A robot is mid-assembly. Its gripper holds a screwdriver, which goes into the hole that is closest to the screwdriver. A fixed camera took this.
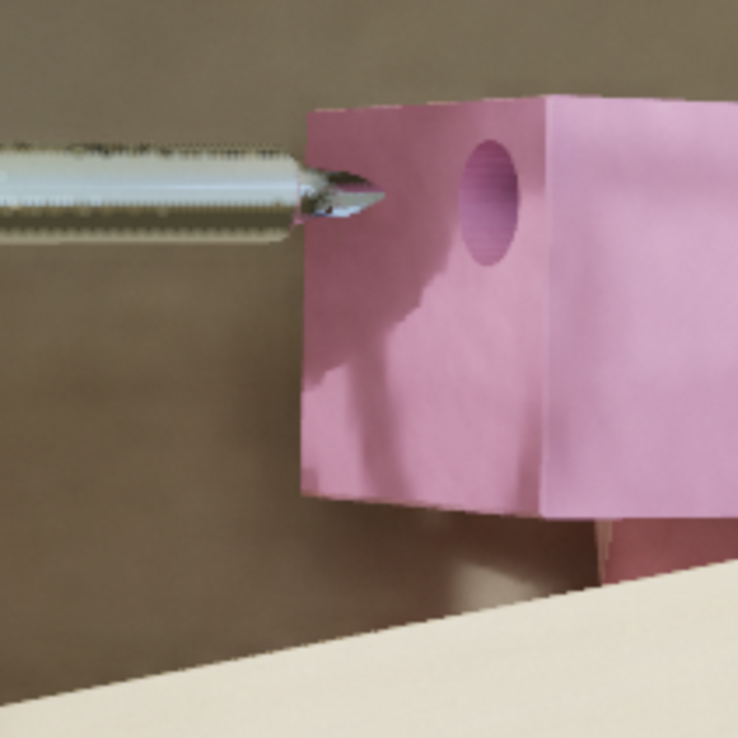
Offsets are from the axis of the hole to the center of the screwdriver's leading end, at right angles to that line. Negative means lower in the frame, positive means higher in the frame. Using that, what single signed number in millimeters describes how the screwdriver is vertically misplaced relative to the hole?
+0.7 mm
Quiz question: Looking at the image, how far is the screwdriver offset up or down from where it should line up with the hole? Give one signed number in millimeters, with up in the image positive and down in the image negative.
+0.7 mm
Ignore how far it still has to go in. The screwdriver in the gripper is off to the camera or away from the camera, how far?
To the camera, 2.9 mm.
